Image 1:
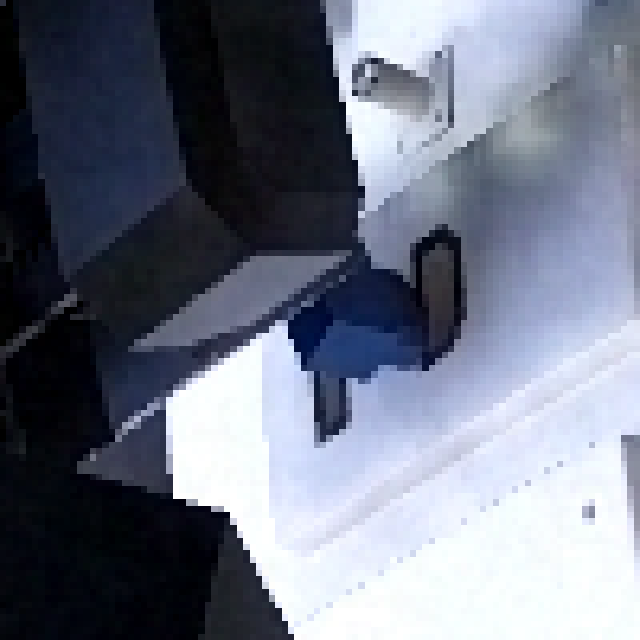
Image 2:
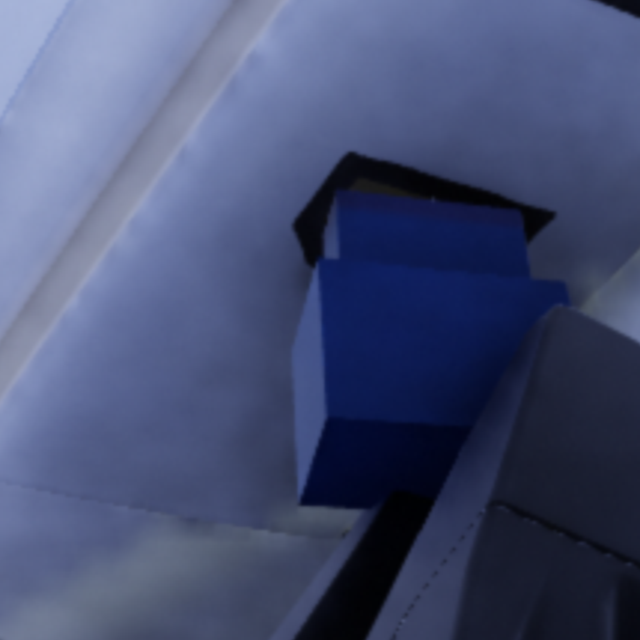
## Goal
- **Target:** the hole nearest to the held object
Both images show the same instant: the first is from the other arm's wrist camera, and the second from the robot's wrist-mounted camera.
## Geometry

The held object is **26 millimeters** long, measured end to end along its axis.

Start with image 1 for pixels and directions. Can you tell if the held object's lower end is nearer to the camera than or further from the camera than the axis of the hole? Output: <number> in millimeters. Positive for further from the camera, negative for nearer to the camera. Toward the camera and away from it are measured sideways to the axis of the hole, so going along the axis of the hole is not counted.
2

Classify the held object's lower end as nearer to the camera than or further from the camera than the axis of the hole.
further

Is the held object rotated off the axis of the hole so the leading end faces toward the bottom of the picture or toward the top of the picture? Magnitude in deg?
5.8° up

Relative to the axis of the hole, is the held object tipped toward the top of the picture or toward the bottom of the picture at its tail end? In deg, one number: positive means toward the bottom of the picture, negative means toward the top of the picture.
5.8

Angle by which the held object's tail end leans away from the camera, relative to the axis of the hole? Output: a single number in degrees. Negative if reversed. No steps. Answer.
-4.5

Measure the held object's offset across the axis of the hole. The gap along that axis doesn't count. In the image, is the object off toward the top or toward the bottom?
Bottom

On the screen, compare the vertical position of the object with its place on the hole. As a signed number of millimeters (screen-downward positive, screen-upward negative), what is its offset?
+6 mm
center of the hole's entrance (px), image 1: (438,293)
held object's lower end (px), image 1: (405,317)
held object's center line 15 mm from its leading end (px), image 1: (344,305)
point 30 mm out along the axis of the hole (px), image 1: (312,246)
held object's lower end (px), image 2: (419,230)
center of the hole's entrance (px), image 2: (413,234)
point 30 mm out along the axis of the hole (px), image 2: (482,507)
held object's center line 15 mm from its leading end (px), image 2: (433,362)
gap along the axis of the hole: 5 mm
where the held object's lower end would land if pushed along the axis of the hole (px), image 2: (409,192)
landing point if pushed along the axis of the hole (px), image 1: (424,323)

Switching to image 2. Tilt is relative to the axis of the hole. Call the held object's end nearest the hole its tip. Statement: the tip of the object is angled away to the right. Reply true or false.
true
